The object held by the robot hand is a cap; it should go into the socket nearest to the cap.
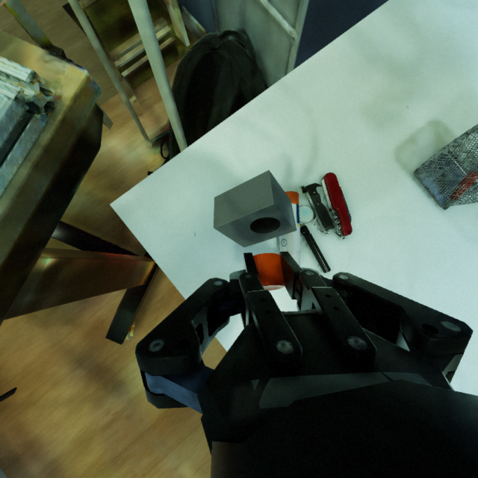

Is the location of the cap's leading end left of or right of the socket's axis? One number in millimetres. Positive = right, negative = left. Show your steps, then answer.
Leading end at [264, 258], socket at [265, 225]
Gap along the axis ≈ 32.1 mm
Pushed straight in, it lands at [261, 226]
Its miss has a component of 3.8 px left
Scale that way ≈ 1.09 px/mm
Offset = 3.8 / 1.09 = 3.5 mm
Answer: -3.5
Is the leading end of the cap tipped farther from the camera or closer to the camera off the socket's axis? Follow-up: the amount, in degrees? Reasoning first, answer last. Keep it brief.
If it were straight, the cap would be seen about 67° from end-on
It's seen about 73° from end-on
Its tail end leans 73 - 67 = 6° farther from the camera, so its leading end points closer to the camera
Answer: Closer, 6°
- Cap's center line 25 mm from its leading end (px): [268, 288]
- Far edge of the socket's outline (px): [265, 233]
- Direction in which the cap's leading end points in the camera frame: [-0.06, -0.92, 0.40]
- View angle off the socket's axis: 59°
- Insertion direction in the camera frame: [-0.04, -0.88, 0.48]
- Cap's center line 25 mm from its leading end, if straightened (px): [267, 287]
